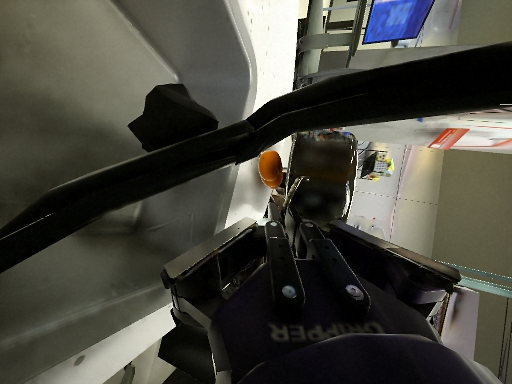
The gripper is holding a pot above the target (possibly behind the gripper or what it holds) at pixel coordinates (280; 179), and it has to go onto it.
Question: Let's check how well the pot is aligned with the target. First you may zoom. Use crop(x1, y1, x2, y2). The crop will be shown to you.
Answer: crop(240, 120, 390, 270)
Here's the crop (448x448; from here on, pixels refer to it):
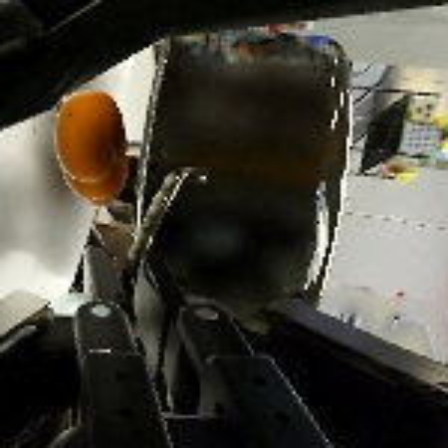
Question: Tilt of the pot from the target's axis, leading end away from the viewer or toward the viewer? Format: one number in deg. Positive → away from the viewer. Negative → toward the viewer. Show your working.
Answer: If it were straight, the pot would be seen about 83° from end-on
It's seen about 83° from end-on
Its back end leans 83 - 83 = 0°
Answer: 0
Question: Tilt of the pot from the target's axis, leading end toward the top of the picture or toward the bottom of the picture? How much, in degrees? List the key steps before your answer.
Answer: Leading end at [163, 179]
50 mm back along its center line: [290, 192]
If it were straight, that would be at [289, 199]
The difference has a component of 6.4 px toward the top of the picture
At about 2.54 px/mm, that's 6.4 / 2.54 = 2.5 mm
Its back end leans asin(2.5 / 50) = 3° that way, so its leading end points toward the bottom of the picture
Answer: down, 3°
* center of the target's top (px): [121, 178]
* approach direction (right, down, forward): [-0.94, -0.18, 0.31]
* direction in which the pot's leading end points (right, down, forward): [-0.94, -0.13, 0.32]
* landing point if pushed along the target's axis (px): [123, 172]
